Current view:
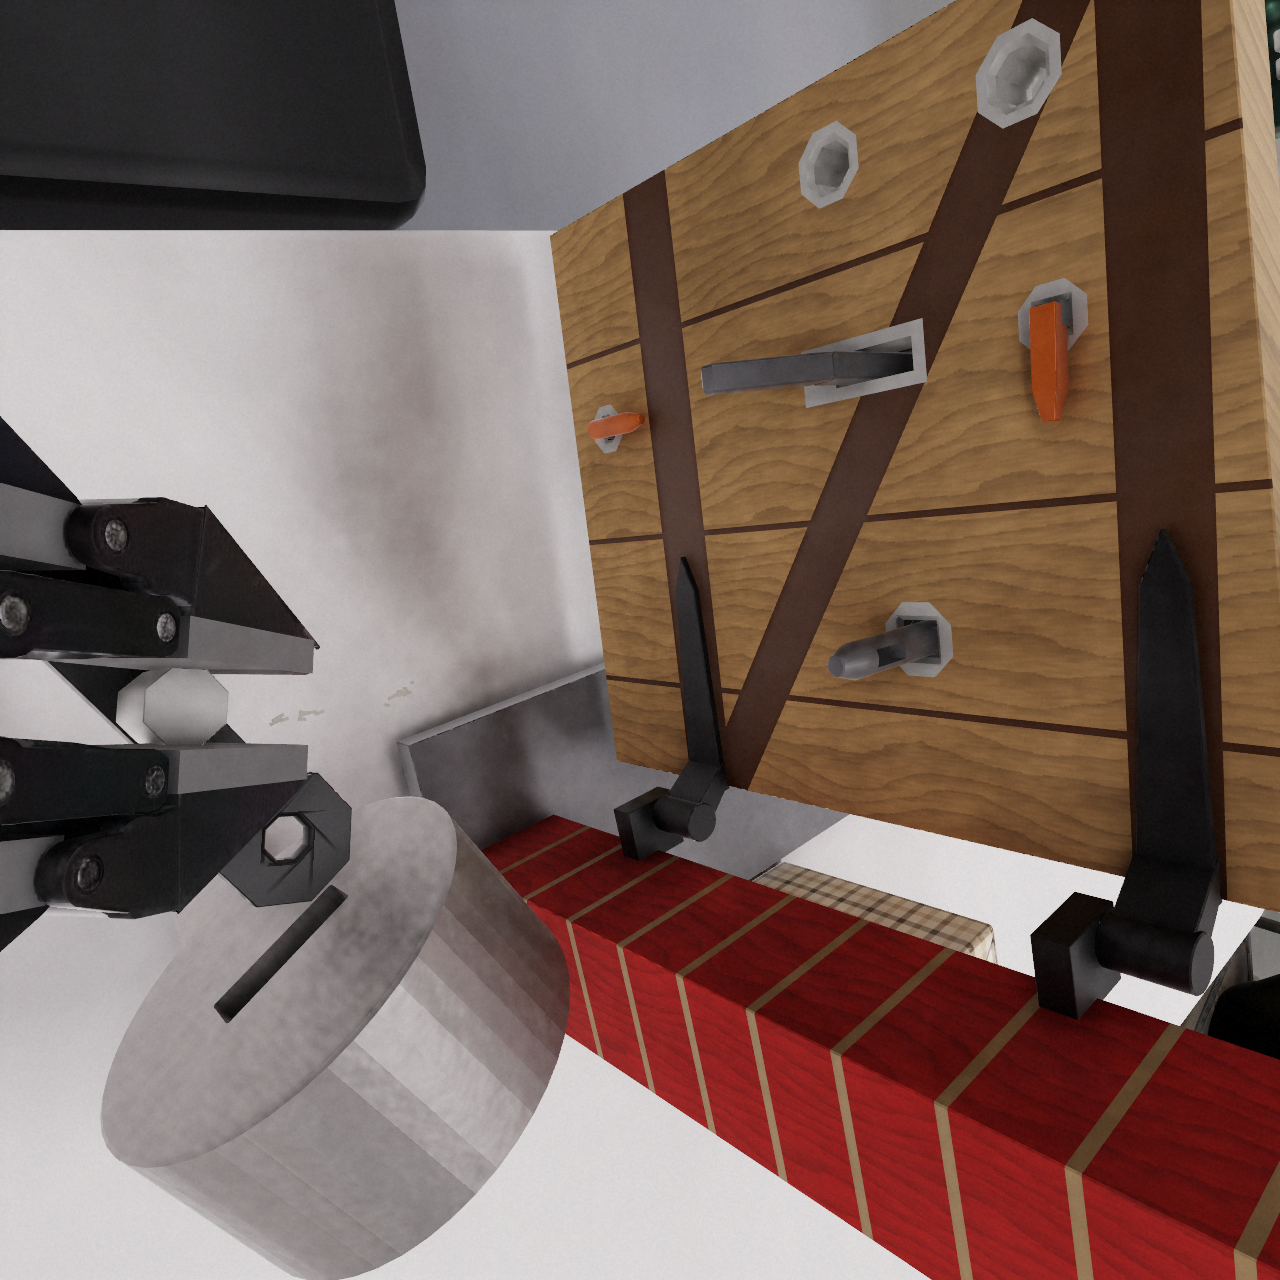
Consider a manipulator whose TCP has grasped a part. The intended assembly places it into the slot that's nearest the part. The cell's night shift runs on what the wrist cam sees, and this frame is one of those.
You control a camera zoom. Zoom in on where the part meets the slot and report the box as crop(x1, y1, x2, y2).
crop(0, 640, 600, 1240)
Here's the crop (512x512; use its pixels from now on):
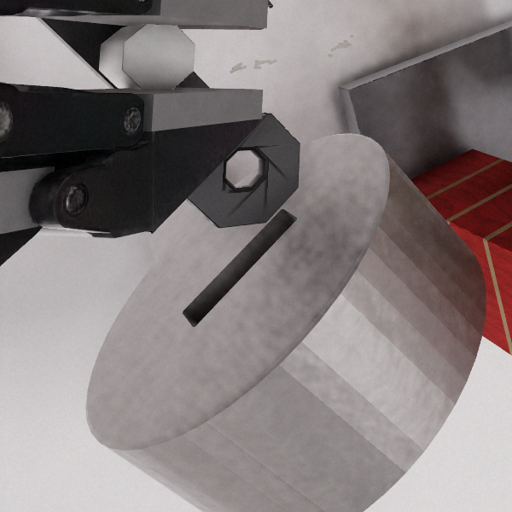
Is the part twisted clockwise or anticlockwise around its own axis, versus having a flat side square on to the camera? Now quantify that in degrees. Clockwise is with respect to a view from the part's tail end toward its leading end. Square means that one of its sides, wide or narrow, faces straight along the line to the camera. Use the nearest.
anticlockwise, 9°
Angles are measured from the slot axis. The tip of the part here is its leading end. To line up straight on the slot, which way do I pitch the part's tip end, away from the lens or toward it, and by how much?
Away from the lens, 3°
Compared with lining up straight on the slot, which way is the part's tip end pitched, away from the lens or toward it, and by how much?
Toward the lens, 3°
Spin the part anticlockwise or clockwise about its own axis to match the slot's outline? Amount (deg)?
clockwise, 5°
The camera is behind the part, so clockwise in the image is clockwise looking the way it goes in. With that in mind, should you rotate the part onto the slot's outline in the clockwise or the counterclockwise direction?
Rotate it in the clockwise direction.
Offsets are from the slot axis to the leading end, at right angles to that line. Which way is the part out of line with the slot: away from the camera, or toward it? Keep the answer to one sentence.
It is out of line toward the camera.
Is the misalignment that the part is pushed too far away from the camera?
No
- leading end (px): (278,203)
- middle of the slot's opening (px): (240,264)
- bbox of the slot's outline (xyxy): [181, 208, 297, 328]
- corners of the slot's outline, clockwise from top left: (282,208), (297,218), (193,328), (181,312)
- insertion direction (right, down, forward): [0.49, 0.76, 0.43]
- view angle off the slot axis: 64°
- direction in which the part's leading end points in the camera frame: [0.53, 0.76, 0.38]
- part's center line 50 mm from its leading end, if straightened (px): (129,55)
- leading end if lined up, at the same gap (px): (227,252)
